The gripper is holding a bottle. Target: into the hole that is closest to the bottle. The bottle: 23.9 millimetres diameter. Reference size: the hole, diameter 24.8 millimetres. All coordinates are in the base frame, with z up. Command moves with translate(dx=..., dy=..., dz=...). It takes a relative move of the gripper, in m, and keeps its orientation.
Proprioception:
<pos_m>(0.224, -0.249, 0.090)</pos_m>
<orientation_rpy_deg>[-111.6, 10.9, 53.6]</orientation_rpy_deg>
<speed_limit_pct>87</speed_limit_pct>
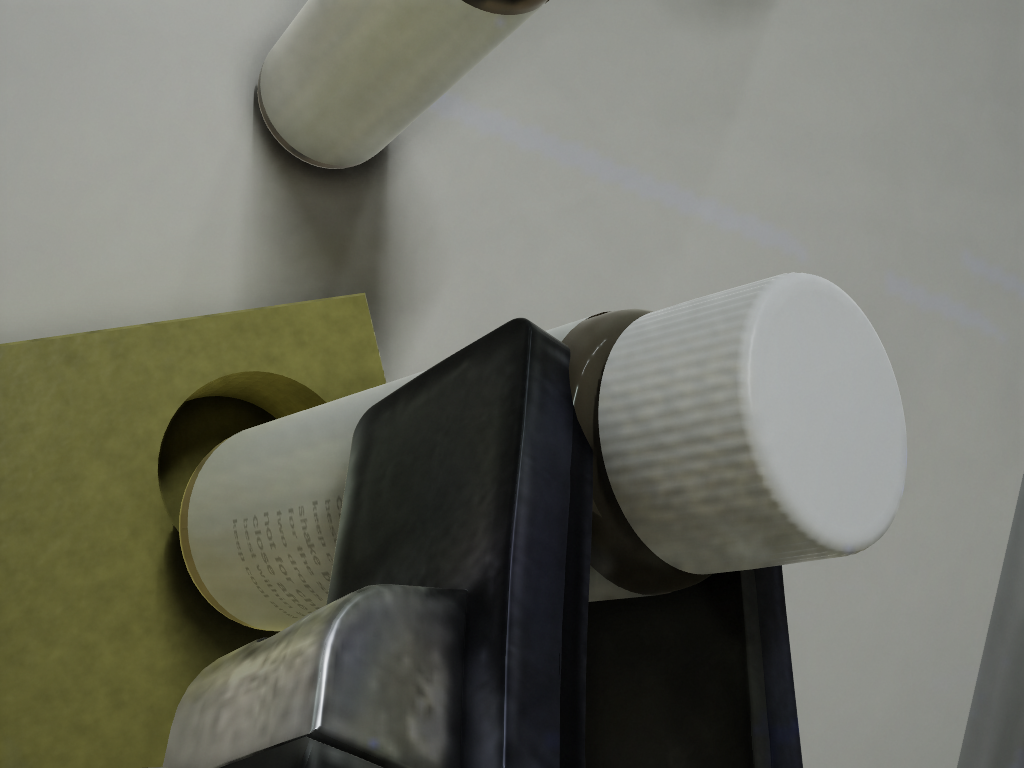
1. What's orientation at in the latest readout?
[-111.6, 10.9, 53.6]

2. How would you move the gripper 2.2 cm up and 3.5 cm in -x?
translate(dx=-0.035, dy=0.000, dz=0.022)
